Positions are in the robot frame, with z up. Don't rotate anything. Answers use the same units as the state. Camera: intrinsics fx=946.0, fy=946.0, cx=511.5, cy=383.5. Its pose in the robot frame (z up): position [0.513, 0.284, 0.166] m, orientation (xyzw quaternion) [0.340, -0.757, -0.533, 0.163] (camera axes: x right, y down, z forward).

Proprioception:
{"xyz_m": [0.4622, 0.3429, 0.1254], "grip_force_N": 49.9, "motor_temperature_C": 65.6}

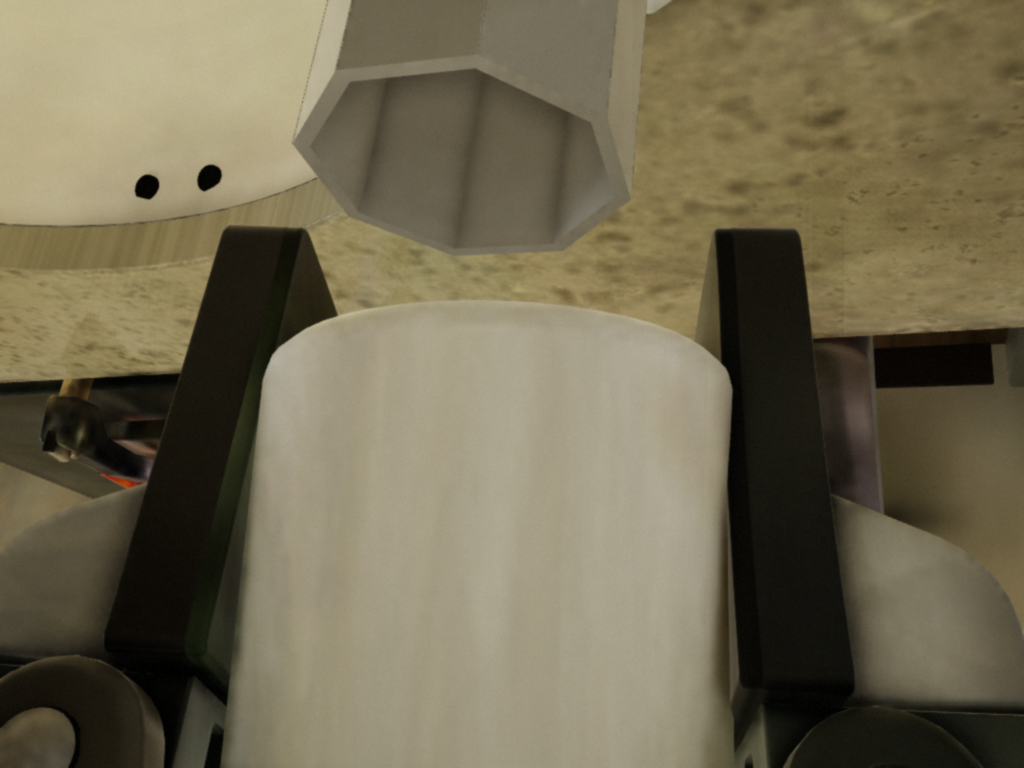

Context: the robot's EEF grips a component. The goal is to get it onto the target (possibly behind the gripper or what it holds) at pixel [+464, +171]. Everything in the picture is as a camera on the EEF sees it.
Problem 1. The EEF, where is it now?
[0.4622, 0.3429, 0.1254]
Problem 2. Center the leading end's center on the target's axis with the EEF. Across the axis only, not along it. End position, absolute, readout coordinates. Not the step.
[0.4647, 0.3484, 0.1254]
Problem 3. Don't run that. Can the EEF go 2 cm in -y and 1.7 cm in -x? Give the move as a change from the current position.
[-0.0170, -0.0200, 0.0000]
